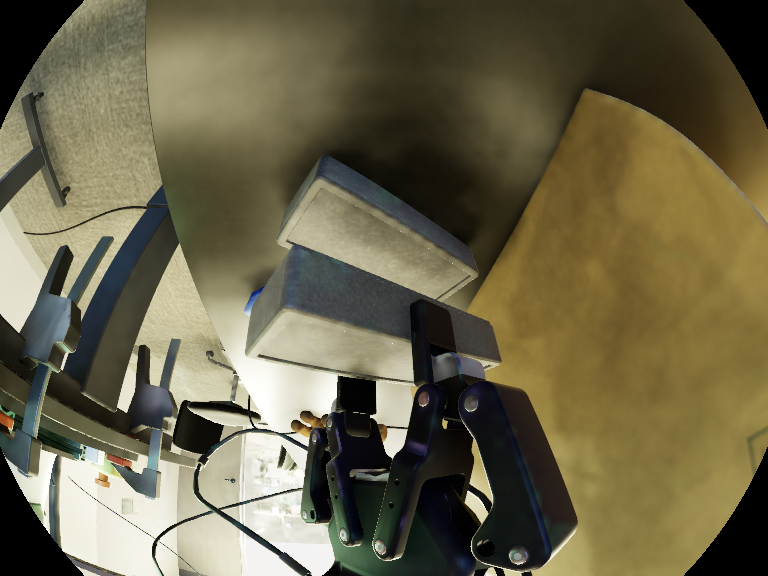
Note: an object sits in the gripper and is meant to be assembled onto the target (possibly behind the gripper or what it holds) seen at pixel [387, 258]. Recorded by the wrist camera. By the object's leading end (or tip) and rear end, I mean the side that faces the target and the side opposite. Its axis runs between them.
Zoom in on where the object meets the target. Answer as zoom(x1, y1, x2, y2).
zoom(200, 130, 560, 490)
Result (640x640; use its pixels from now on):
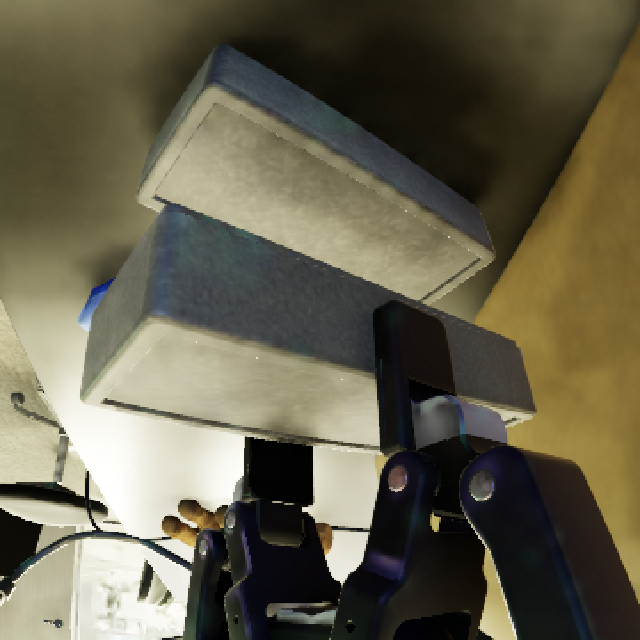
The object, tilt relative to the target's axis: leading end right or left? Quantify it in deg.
Left, 0.2°
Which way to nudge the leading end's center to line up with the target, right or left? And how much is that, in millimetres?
Right, 3.6 mm
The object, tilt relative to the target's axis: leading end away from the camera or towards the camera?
Towards
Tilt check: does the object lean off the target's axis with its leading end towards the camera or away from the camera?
Towards
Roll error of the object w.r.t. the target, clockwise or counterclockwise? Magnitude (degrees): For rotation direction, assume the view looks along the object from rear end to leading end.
Counterclockwise, 0.1°
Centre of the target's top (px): (333, 229)
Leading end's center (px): (332, 328)
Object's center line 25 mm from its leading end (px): (340, 409)
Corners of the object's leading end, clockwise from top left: (169, 195), (518, 340), (413, 392), (94, 307)
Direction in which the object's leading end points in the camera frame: [-0.08, -0.83, 0.55]
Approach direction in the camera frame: [-0.07, -0.78, 0.62]
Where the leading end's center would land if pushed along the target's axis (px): (323, 230)
